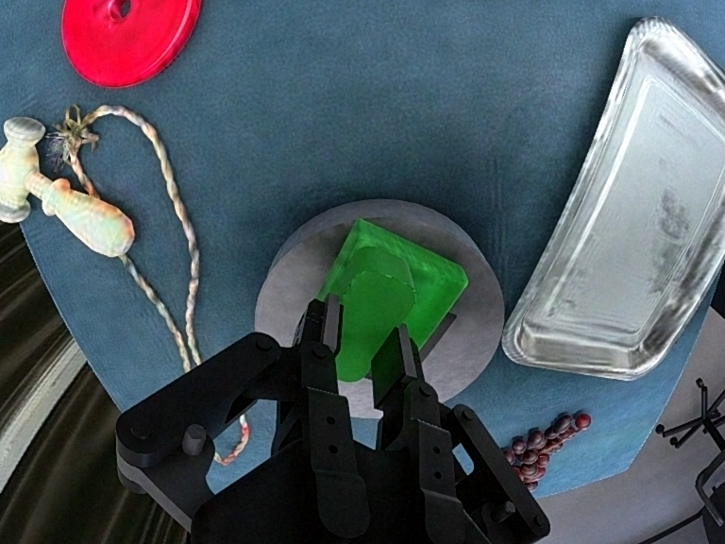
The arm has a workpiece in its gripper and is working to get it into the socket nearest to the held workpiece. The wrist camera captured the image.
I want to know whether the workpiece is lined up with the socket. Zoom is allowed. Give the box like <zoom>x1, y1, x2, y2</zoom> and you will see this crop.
<zoom>170, 40, 590, 460</zoom>
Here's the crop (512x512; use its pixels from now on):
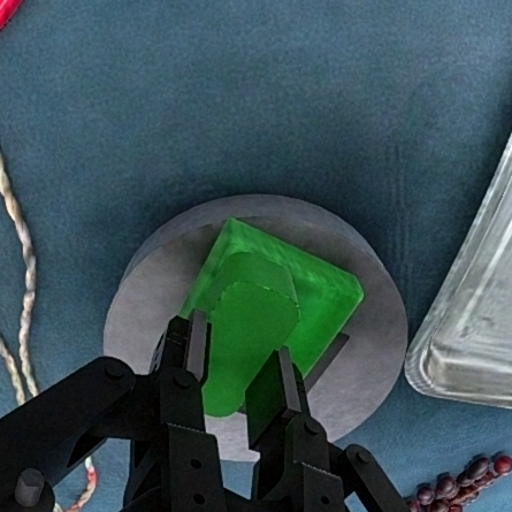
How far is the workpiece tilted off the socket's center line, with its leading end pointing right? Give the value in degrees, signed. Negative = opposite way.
0
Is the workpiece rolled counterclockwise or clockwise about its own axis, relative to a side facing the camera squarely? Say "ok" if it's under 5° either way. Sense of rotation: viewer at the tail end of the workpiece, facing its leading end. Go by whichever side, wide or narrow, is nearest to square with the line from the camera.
Clockwise
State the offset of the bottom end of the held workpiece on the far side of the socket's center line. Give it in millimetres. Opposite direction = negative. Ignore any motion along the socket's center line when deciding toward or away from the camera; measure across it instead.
-35.4
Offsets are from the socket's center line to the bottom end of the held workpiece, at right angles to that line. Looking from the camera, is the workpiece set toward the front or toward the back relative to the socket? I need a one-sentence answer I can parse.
It is set toward the front.
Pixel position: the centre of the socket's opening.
(258, 364)
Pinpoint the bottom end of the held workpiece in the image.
(260, 305)
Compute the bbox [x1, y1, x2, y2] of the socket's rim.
[170, 284, 350, 426]
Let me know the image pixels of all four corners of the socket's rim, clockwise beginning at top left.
(227, 284), (350, 336), (281, 426), (170, 388)
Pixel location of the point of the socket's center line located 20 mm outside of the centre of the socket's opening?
(260, 391)
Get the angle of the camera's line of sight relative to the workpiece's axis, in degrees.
32
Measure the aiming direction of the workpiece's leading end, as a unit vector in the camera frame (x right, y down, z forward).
[-0.01, -0.48, 0.88]
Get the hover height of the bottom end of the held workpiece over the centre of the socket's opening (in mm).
1.9
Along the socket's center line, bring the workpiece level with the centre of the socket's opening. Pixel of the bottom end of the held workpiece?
(259, 303)
